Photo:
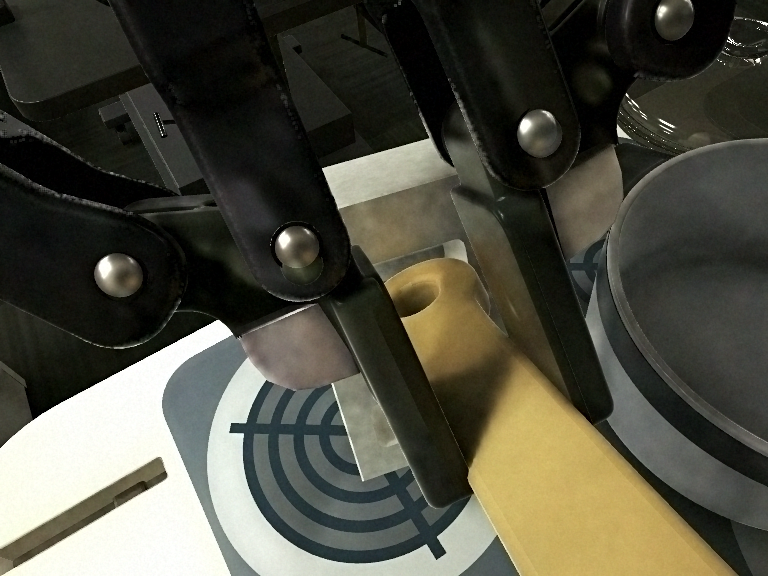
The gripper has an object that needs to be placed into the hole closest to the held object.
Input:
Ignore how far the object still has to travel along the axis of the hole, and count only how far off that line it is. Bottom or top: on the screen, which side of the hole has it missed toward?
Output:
bottom
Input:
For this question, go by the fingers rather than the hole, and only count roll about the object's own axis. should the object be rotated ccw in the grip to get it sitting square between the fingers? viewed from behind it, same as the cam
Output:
no
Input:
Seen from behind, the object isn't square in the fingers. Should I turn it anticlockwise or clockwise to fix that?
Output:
clockwise
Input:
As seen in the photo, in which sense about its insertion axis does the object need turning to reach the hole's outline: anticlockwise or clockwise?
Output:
clockwise
